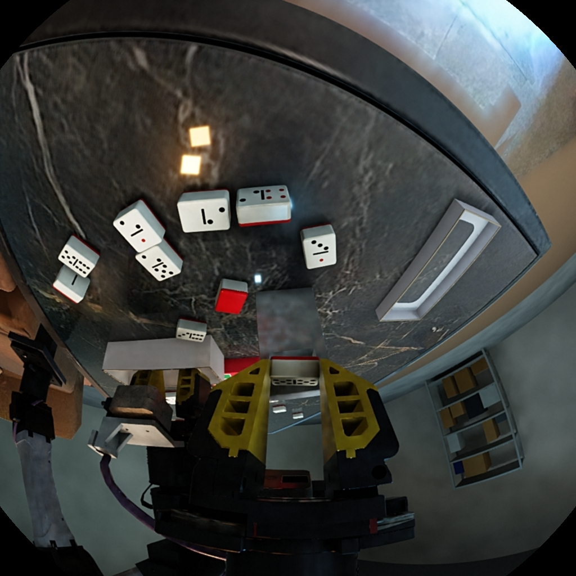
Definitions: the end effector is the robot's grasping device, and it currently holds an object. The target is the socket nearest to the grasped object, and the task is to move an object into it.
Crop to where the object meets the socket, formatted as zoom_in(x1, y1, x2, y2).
zoom_in(230, 330, 360, 460)
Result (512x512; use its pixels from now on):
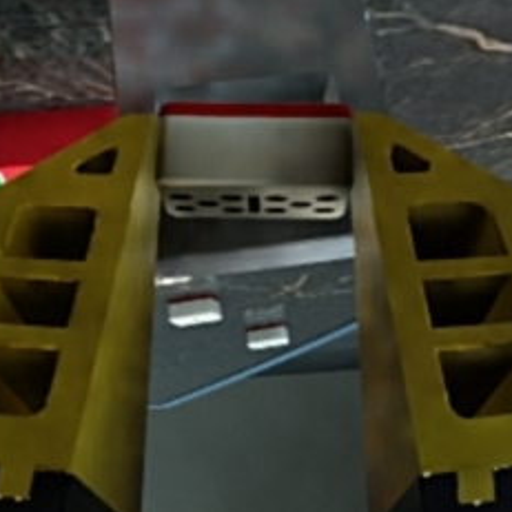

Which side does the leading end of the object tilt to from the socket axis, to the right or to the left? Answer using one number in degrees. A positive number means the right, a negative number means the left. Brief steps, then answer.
Leading end at (255, 181)
20 mm back along its center line: (254, 146)
If it were straight, that would be at (263, 137)
The difference has a component of 7.5 px to the left
At about 6.81 px/mm, that's 7.5 / 6.81 = 1.1 mm
Its rear end leans asin(1.1 / 20) = 3° that way, so its leading end points to the right
Final answer: 3

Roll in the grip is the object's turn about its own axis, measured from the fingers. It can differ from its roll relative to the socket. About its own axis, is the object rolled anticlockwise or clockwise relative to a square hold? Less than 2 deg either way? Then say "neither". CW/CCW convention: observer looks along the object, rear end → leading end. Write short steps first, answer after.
Across its leading end, its midline runs from (169, 179) to (342, 181)
Square in the fingers, that would run from (169, 180) to (342, 180)
So it's rolled about 1° clockwise
Final answer: neither

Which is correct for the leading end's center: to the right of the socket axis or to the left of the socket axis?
Right

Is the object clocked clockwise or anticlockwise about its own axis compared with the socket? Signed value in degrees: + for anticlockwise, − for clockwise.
-9

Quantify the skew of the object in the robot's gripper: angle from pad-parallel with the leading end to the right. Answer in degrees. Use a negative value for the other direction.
0

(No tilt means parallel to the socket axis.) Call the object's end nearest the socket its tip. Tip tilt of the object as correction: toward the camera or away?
As correction, the tip should be tilted 4° toward the camera.

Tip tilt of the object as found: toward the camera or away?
As found, the tip is tilted 4° away from the camera.

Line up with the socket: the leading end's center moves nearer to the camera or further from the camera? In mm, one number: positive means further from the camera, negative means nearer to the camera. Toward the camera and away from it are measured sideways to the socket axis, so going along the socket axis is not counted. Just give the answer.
14.6

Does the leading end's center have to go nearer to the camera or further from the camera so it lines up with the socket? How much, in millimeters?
Further, 14.6 mm
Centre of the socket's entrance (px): (251, 123)
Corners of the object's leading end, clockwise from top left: (171, 142), (342, 143), (343, 219), (167, 217)
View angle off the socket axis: 22 deg
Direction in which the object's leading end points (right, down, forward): [0.04, 0.58, 0.82]
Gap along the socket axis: 10.3 mm
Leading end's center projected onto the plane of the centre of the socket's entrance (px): (252, 199)
